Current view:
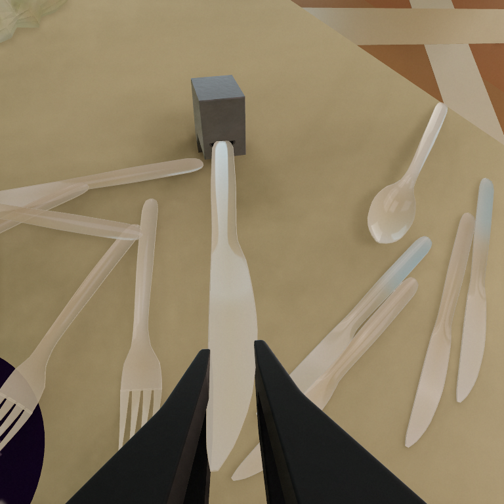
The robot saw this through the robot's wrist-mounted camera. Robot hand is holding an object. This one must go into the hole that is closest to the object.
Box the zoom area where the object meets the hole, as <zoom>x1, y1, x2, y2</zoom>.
<zoom>170, 110, 270, 210</zoom>
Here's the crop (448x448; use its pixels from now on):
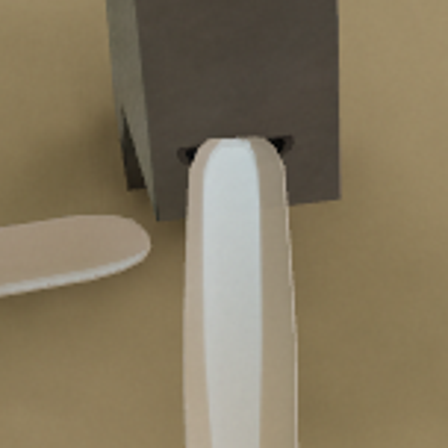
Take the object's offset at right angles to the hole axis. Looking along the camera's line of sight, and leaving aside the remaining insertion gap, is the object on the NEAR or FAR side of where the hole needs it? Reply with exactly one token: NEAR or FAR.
NEAR
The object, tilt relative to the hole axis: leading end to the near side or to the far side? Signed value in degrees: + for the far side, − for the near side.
2.8
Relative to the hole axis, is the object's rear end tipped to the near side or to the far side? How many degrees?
near side, 2.8 degrees
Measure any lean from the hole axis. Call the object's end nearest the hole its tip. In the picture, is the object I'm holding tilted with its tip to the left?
No
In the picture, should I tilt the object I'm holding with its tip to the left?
Yes
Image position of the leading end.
x=236, y=139
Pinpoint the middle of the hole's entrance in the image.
x=236, y=157
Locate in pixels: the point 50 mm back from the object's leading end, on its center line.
x=244, y=360
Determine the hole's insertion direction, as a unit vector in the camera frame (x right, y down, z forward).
[-0.24, -0.67, 0.70]
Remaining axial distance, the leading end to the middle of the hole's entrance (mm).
1.1 mm
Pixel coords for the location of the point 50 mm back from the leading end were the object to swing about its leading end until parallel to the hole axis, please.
x=321, y=353
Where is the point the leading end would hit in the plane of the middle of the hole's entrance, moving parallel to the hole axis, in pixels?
x=234, y=135
